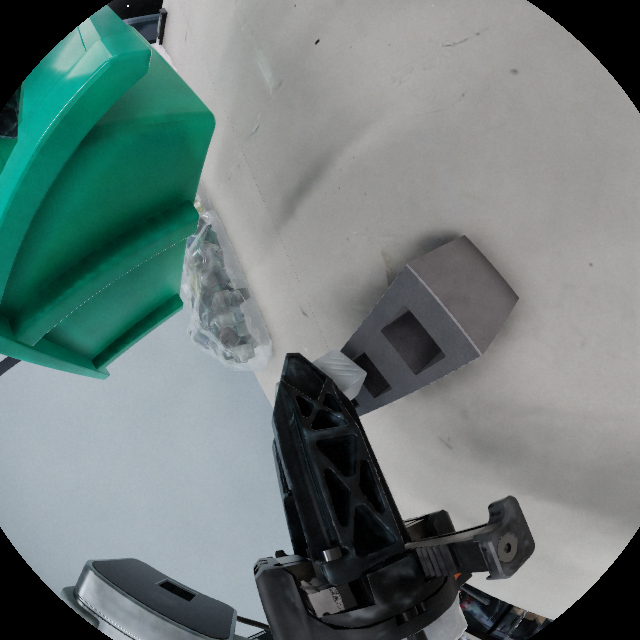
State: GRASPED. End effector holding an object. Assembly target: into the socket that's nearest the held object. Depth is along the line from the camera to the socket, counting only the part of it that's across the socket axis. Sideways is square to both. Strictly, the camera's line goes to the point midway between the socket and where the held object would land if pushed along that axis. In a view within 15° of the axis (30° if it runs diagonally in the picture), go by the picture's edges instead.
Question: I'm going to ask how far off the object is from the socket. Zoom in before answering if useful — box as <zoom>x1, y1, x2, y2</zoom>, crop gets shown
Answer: <zoom>320, 320, 430, 430</zoom>
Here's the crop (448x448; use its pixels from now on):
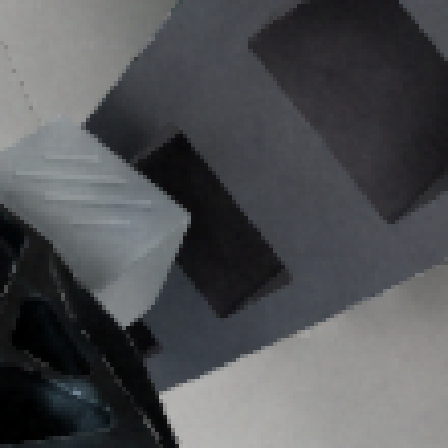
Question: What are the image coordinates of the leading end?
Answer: [111, 209]
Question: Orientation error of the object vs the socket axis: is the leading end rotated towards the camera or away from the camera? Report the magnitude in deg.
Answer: away, 11 degrees
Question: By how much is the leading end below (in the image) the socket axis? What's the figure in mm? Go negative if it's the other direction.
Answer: -7.3
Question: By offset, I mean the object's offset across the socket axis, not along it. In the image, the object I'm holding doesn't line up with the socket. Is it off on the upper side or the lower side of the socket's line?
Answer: upper
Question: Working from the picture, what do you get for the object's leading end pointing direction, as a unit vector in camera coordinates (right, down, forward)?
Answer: [0.70, -0.34, 0.62]
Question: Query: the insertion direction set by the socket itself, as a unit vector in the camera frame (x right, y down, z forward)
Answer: [0.78, -0.42, 0.46]
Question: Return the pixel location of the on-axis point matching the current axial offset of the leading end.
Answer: [173, 245]
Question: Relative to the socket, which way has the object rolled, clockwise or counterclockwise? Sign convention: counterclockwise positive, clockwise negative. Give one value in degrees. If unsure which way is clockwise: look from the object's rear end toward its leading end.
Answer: 20
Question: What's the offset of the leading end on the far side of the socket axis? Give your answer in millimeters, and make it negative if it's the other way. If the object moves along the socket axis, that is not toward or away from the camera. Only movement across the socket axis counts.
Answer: 6.8
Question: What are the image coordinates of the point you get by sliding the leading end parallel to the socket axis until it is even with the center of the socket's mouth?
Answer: [136, 192]
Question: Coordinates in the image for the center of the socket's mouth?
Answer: [198, 226]
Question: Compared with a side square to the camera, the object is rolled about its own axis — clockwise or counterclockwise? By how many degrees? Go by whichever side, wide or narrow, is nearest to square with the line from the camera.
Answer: counterclockwise, 23 degrees
